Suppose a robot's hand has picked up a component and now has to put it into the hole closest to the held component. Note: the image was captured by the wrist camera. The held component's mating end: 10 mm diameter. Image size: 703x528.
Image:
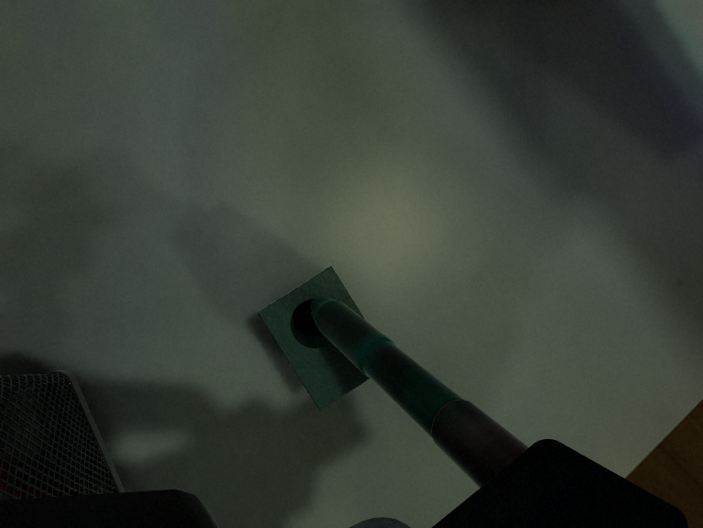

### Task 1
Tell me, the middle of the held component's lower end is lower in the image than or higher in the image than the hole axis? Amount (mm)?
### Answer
higher, 6 mm

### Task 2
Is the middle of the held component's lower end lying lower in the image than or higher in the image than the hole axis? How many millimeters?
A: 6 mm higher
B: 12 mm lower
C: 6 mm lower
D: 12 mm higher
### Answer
A

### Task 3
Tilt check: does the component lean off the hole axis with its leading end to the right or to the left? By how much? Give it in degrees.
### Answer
left, 19°

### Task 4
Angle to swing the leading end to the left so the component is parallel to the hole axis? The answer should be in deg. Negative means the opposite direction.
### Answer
-19

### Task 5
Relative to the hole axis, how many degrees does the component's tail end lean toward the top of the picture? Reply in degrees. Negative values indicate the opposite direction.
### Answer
-15

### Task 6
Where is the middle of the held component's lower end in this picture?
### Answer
(315, 303)

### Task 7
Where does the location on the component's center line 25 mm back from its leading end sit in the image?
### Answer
(349, 332)

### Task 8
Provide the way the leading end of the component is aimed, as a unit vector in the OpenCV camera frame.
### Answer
[-0.40, -0.24, 0.89]

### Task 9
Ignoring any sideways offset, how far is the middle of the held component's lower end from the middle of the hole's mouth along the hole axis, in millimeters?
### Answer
Unclear from nearly end-on: about 0 to 16 mm. A look from the side would settle it.

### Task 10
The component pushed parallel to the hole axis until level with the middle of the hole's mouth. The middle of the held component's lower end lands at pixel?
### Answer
(315, 303)

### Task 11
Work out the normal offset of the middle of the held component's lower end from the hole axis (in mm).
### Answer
6 mm
